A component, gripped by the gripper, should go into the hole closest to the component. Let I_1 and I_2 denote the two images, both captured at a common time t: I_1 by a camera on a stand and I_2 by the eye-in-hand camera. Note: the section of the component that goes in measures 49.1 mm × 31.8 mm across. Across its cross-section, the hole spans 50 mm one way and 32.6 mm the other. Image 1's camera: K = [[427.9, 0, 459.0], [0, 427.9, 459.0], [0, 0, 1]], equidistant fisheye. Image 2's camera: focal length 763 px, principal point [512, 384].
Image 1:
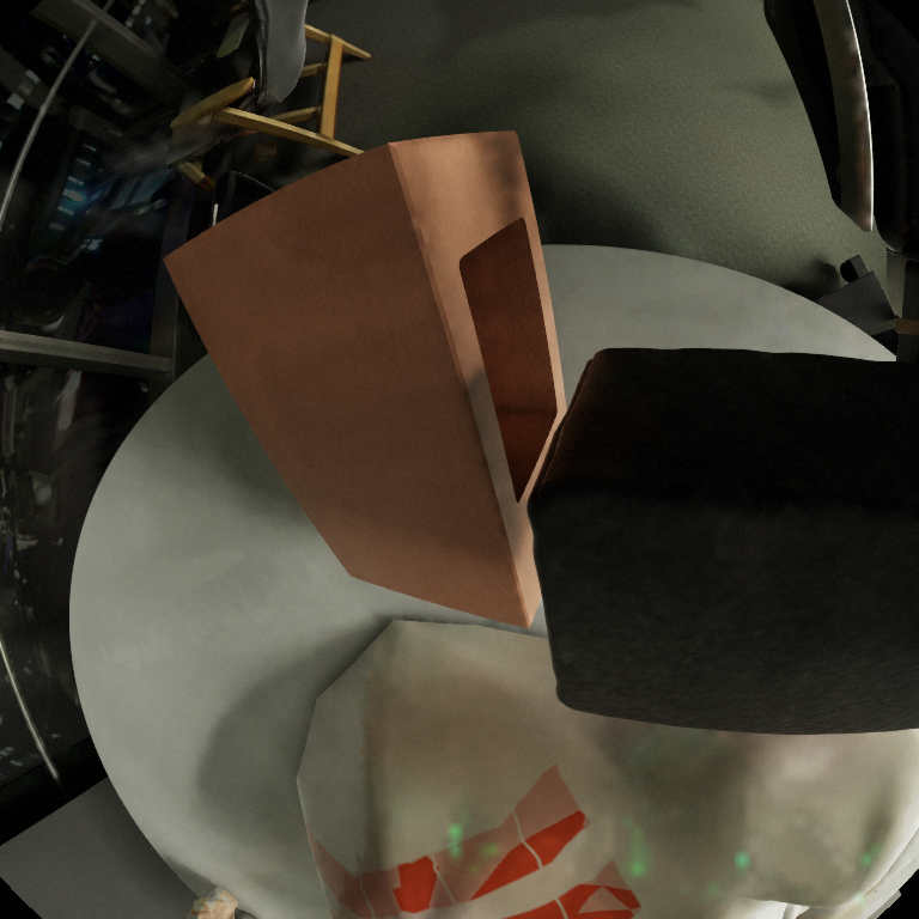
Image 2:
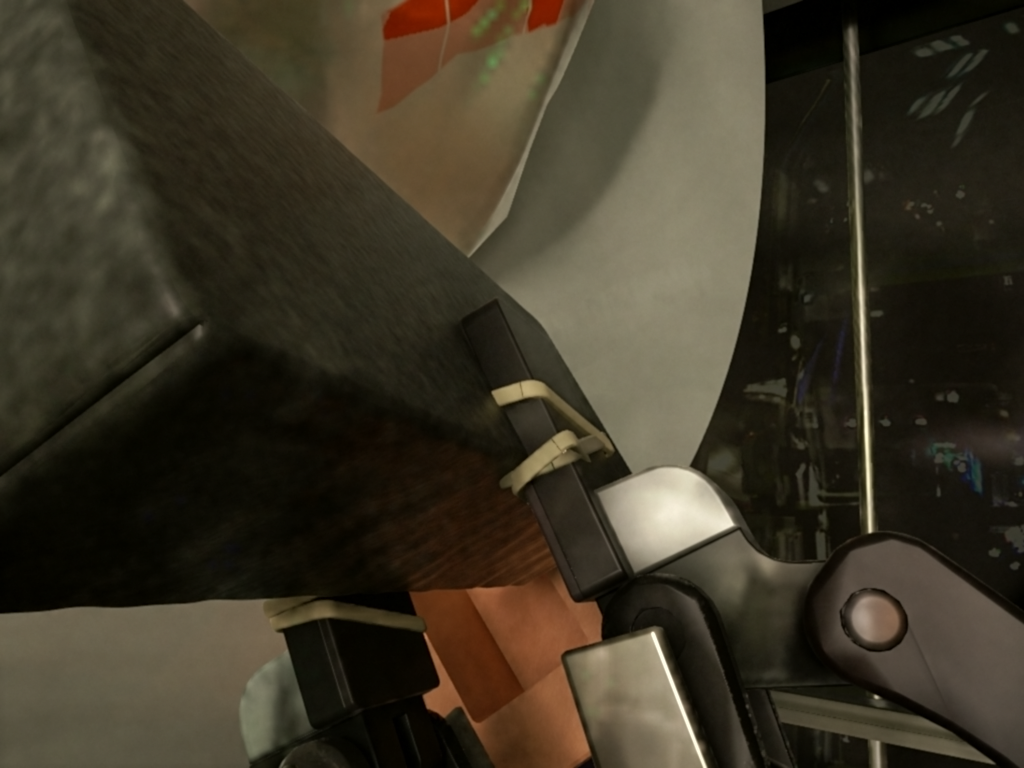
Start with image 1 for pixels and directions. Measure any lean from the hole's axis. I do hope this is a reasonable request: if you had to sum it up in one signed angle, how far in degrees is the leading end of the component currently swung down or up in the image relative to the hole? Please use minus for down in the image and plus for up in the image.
-3°

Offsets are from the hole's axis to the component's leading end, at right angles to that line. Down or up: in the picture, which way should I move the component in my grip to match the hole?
up

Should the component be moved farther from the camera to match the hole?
Yes
